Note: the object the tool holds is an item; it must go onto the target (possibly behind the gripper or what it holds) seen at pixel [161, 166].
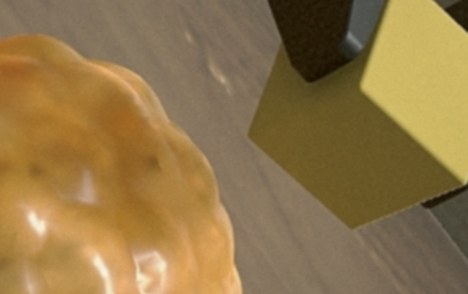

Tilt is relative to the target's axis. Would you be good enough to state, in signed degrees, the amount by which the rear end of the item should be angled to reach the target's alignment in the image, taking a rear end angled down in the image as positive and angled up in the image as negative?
-3°

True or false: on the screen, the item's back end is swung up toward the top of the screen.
False

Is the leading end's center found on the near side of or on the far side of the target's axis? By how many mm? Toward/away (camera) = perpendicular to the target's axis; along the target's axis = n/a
far side, 6 mm

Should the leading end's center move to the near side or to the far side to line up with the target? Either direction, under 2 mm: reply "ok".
near side

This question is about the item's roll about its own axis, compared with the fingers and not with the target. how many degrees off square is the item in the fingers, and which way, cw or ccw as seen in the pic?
6° ccw

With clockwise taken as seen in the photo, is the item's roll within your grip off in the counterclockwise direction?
Yes

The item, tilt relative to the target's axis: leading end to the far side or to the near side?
far side

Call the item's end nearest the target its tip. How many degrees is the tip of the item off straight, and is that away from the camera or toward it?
7°, away from the camera

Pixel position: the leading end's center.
[319, 126]

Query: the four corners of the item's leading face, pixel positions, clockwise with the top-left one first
[287, 21], [391, 116], [351, 232], [244, 137]

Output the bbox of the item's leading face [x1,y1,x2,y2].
[244, 21, 391, 232]

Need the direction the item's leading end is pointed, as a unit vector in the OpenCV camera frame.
[-0.62, 0.27, 0.74]

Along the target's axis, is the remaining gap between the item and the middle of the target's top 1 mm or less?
no

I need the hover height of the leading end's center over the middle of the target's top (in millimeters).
26 mm

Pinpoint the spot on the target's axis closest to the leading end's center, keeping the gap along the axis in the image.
[281, 101]

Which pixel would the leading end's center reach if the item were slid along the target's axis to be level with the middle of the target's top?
[199, 190]
